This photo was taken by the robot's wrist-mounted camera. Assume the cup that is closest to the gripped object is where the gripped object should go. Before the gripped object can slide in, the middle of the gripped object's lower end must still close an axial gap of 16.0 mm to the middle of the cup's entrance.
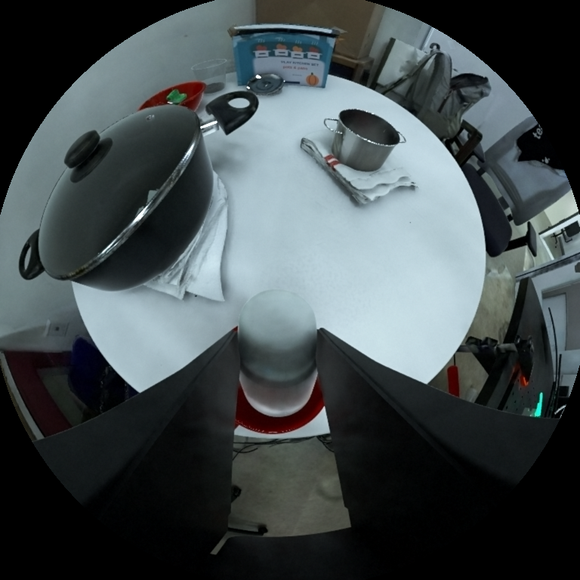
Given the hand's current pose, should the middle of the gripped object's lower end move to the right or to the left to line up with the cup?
Left
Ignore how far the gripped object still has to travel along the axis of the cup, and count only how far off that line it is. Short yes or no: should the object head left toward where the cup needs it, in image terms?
Yes
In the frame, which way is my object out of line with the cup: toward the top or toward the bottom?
top
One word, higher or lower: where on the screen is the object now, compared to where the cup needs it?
higher
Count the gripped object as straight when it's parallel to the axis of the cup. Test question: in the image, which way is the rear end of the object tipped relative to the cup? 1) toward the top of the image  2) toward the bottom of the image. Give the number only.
1
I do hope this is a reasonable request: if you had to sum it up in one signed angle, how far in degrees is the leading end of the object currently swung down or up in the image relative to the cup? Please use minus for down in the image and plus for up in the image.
-28°
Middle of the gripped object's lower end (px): [277, 382]
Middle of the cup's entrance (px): [271, 379]
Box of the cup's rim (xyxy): [216, 323, 327, 429]
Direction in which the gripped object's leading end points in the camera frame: [-0.06, 0.64, 0.77]
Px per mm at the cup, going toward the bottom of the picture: 1.3
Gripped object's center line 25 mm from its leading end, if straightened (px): [278, 393]
